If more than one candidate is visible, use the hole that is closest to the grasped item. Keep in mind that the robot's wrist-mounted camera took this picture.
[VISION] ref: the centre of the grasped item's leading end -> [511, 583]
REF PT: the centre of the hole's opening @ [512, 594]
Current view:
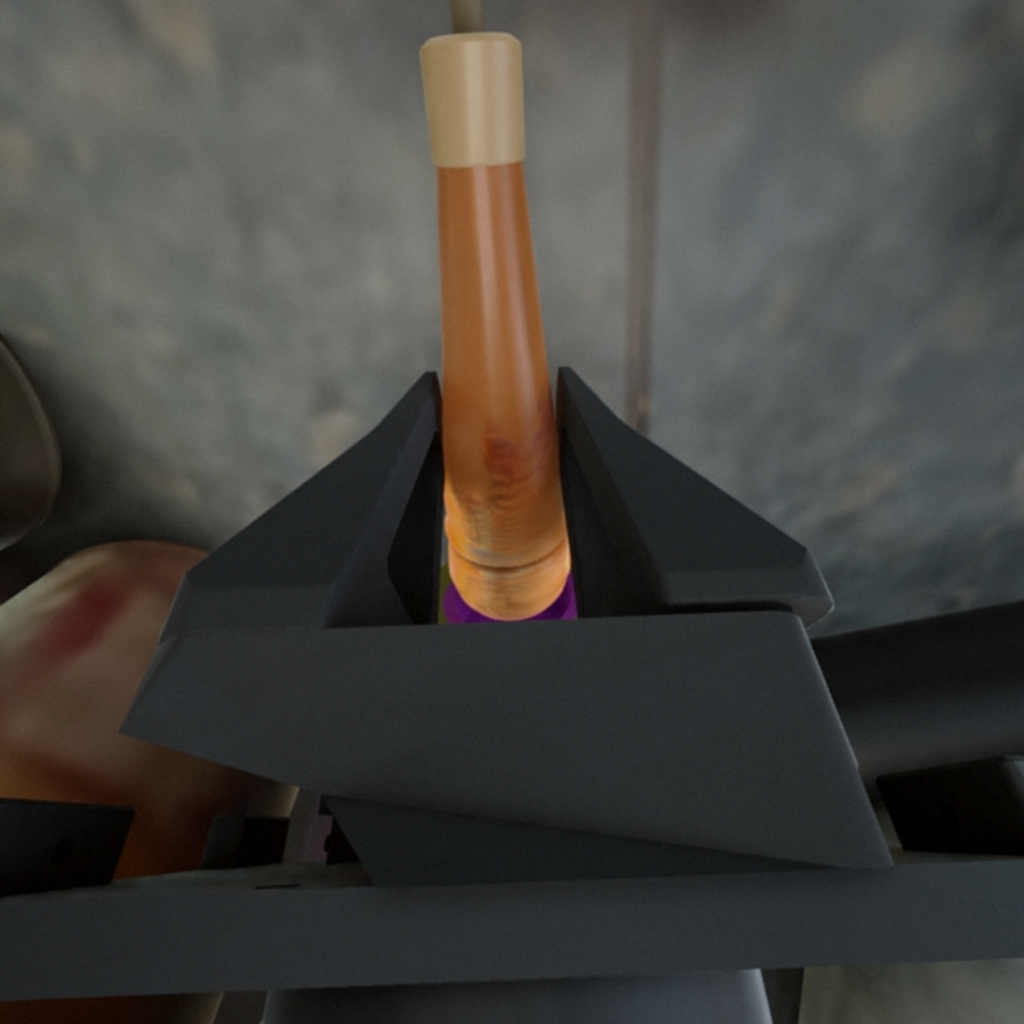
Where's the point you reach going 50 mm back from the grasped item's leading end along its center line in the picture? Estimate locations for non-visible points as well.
[501, 457]
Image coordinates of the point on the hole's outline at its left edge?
[453, 599]
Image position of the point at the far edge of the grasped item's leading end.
[508, 548]
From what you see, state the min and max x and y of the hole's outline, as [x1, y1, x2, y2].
[453, 560, 571, 636]
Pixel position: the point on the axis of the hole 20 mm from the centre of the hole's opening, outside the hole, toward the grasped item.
[508, 546]
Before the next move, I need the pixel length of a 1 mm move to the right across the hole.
2.9
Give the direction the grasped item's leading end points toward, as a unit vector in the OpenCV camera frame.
[0.05, 0.76, 0.65]
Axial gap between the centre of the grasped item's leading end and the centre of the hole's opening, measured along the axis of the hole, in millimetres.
8.6 mm
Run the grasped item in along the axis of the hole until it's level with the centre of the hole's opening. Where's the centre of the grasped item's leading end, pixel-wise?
[513, 603]
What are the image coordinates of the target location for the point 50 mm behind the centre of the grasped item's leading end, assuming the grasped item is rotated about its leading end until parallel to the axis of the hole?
[498, 440]
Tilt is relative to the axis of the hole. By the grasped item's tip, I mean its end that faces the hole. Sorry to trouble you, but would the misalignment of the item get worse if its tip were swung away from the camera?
Yes
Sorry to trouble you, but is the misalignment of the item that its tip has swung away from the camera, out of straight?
Yes
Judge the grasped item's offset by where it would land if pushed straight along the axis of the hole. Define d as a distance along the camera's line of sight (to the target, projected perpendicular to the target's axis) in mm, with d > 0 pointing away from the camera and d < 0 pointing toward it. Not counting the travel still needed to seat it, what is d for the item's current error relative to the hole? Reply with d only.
-4.6
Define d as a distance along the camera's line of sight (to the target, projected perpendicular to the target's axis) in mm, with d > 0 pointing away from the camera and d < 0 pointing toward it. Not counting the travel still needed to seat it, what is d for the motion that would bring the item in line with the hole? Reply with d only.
4.6
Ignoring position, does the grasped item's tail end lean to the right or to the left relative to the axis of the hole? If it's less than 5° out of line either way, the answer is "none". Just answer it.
none
